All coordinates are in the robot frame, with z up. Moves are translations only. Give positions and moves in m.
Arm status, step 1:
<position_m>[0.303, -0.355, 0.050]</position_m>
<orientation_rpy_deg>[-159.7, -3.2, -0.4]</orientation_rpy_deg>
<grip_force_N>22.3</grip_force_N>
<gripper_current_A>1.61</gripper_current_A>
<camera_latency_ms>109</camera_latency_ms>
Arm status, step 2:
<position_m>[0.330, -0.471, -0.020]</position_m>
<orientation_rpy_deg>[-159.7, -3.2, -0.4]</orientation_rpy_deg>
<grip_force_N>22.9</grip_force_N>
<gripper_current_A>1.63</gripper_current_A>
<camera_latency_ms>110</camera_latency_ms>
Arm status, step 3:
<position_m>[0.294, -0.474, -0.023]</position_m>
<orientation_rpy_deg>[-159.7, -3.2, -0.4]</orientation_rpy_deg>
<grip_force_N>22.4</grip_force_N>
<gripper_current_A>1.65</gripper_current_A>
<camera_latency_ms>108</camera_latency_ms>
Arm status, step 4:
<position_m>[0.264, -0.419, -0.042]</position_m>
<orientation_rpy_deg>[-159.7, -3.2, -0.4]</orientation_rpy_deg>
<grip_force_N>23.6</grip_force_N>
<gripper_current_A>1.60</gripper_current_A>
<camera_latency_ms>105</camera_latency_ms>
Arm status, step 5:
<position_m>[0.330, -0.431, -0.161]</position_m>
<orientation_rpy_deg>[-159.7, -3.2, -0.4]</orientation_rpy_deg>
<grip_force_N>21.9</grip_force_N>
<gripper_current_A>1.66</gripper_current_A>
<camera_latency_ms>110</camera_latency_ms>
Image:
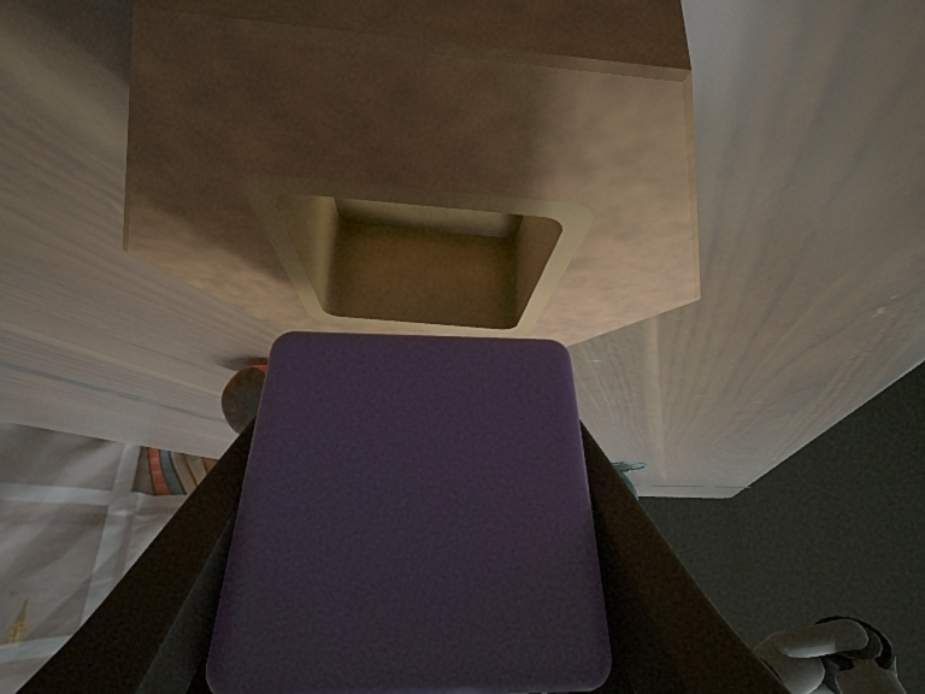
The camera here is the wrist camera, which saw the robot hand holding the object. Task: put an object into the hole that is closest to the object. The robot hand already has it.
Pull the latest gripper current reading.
1.66 A
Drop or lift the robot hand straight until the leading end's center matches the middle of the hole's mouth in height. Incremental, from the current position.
[0.000, 0.000, -0.021]
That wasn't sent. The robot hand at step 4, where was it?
[0.264, -0.419, -0.042]
